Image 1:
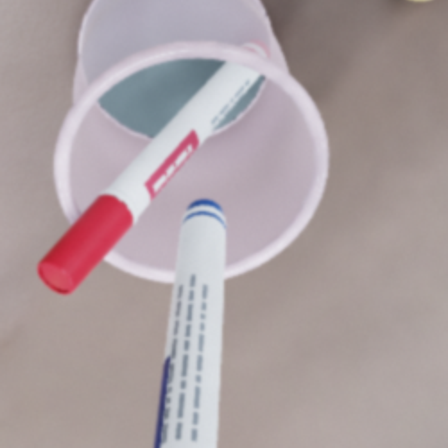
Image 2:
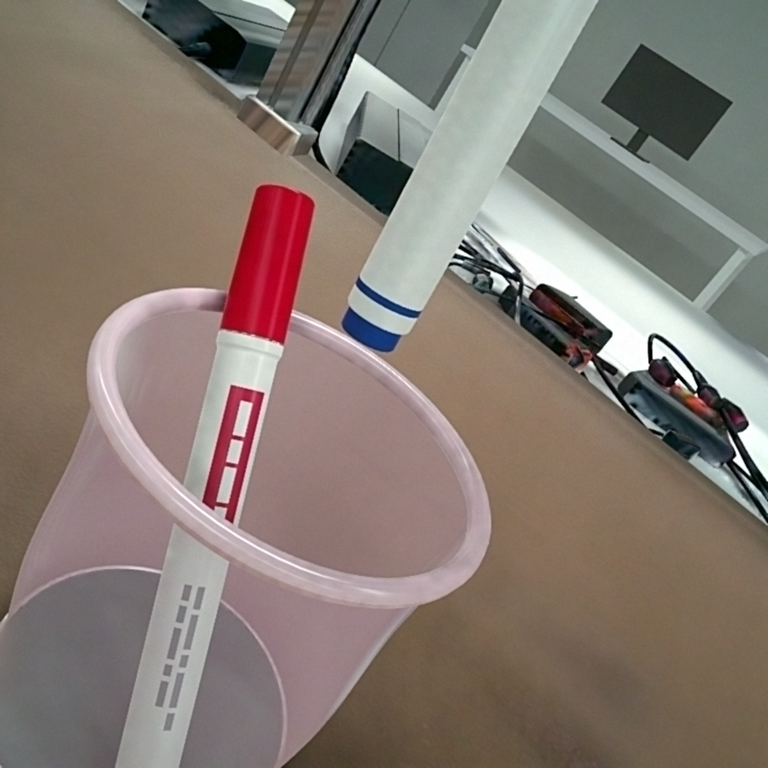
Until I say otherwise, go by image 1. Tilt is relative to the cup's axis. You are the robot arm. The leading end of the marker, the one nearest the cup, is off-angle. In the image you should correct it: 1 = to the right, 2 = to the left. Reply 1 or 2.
2
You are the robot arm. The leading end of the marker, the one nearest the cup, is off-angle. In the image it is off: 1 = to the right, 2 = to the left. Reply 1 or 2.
1
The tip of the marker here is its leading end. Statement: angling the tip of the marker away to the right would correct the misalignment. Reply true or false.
false
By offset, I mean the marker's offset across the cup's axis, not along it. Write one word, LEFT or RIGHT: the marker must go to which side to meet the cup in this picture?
LEFT
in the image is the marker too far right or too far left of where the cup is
too far right
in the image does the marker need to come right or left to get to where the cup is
left
